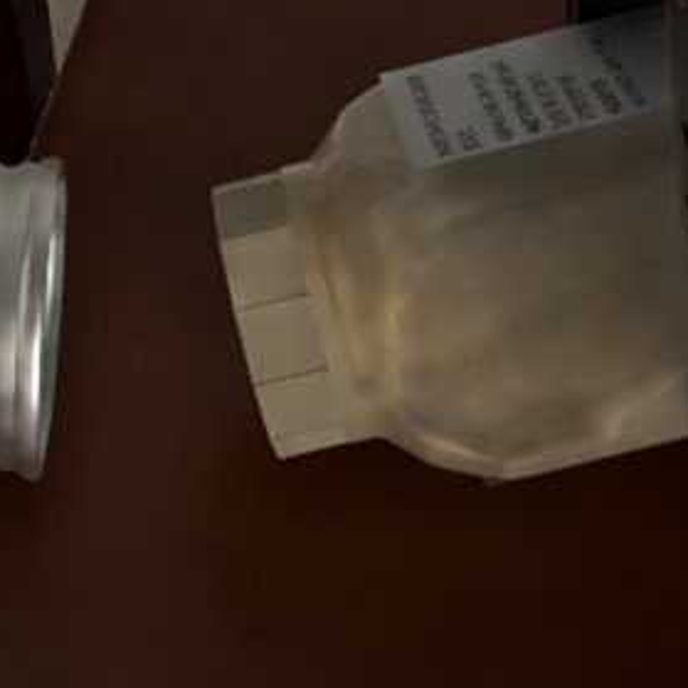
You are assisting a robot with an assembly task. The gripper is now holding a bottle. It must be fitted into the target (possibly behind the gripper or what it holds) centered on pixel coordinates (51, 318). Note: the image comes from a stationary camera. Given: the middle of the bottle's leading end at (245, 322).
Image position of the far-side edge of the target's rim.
(59, 318)
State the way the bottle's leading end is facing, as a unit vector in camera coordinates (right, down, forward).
[-0.97, 0.24, 0.01]
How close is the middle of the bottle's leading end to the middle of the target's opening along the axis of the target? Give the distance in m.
0.0245 m
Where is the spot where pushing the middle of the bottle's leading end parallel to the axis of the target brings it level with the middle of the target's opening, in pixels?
(50, 309)
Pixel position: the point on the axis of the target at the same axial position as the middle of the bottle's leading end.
(243, 330)
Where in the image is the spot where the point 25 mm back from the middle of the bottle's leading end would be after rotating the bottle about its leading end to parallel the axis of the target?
(442, 334)
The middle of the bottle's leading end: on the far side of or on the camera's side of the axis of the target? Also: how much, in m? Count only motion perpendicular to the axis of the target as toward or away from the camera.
Can't tell exactly from this view: somewhere between 0.0200 m to the camera's side and 0.0030 m to the far side. I'd look again from closer, or from another side.
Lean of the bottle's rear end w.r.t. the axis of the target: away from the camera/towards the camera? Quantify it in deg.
6° towards
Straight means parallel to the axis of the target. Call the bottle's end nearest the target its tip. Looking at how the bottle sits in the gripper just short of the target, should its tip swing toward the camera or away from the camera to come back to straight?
Its tip should swing 6° toward the camera.
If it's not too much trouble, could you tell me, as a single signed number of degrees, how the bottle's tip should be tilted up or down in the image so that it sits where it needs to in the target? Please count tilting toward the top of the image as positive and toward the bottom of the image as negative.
+18°
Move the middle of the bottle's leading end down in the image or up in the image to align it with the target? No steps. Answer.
down
